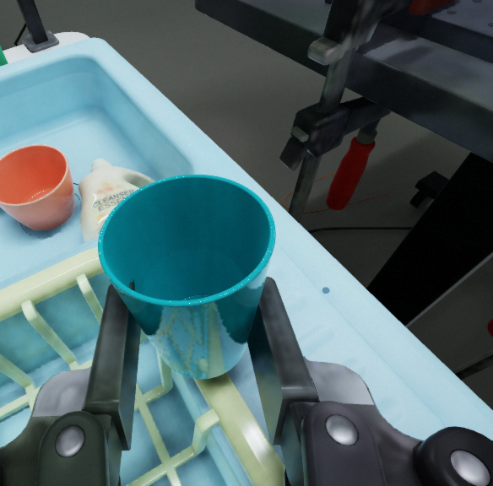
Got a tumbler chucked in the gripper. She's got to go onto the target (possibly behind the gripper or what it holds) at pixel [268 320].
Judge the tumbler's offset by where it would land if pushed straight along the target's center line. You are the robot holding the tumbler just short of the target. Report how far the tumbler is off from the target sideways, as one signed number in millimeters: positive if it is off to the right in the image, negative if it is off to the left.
-23.0 mm
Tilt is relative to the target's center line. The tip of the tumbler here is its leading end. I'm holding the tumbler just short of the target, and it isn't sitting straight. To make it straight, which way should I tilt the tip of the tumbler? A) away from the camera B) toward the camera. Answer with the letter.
A
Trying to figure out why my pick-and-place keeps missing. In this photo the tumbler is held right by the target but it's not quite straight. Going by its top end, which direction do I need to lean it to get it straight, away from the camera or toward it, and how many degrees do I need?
Toward the camera, 4.5°
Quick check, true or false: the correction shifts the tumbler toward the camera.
False
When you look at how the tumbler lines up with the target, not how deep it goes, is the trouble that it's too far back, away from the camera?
No
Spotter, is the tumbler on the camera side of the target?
Yes
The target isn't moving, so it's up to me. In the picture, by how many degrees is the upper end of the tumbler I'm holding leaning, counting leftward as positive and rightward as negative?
4.2°
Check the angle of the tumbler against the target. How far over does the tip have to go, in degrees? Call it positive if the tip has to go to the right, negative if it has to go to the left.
-4.2°
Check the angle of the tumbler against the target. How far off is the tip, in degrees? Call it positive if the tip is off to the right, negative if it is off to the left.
+4.2°
